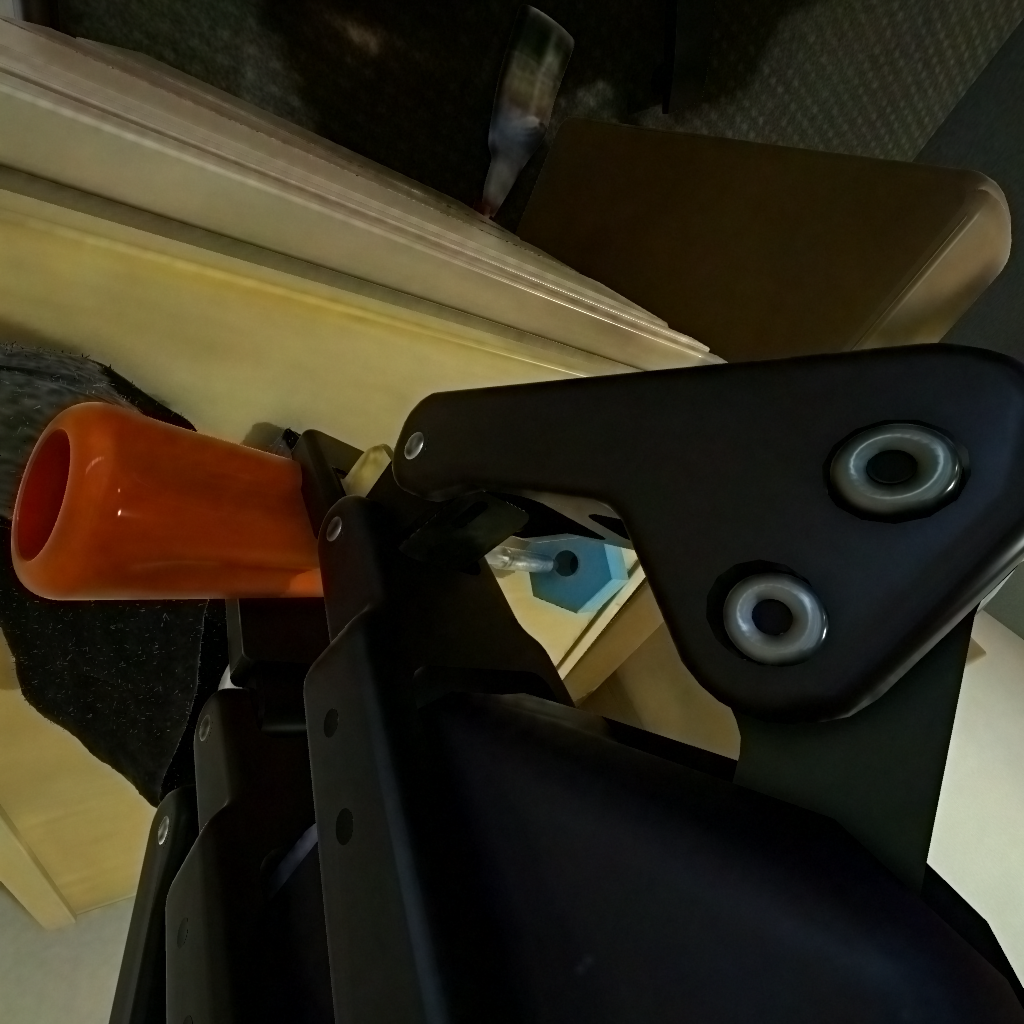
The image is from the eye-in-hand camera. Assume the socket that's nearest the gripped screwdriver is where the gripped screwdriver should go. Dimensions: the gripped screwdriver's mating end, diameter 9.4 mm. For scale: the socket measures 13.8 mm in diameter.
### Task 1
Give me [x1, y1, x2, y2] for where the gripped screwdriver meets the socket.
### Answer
[500, 510, 600, 610]
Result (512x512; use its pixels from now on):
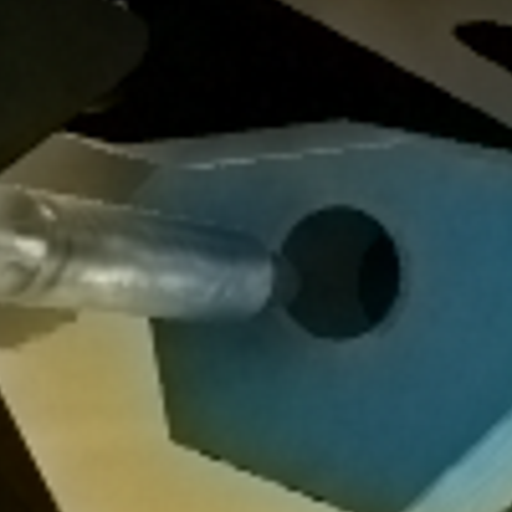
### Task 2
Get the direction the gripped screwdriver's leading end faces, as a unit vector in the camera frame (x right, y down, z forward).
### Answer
[0.49, 0.16, 0.86]
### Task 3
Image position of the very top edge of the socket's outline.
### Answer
(345, 206)
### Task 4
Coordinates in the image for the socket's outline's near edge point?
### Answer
(400, 280)
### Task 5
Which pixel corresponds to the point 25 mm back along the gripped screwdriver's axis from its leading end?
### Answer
(186, 269)
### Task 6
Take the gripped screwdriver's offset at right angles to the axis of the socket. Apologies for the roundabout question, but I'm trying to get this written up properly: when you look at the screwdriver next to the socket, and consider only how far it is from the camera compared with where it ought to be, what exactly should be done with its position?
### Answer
Move it closer to the camera
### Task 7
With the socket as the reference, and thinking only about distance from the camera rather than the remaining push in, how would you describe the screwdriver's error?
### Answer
Further from the camera than the target
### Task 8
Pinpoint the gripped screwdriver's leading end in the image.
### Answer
(293, 284)
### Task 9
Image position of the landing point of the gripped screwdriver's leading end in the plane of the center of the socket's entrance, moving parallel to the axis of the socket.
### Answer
(298, 284)
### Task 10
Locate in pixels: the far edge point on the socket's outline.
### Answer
(276, 265)
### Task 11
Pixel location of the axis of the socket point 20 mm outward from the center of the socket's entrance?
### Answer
(255, 261)
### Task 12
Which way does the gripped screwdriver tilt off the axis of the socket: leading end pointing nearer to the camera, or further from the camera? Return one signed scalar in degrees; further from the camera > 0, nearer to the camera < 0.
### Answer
+1
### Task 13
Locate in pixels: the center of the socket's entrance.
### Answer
(337, 272)
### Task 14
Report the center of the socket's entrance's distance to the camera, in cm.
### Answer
23.0 cm
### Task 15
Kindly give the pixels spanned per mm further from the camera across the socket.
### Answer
9.0
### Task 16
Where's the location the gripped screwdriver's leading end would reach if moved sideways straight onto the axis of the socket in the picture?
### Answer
(332, 272)
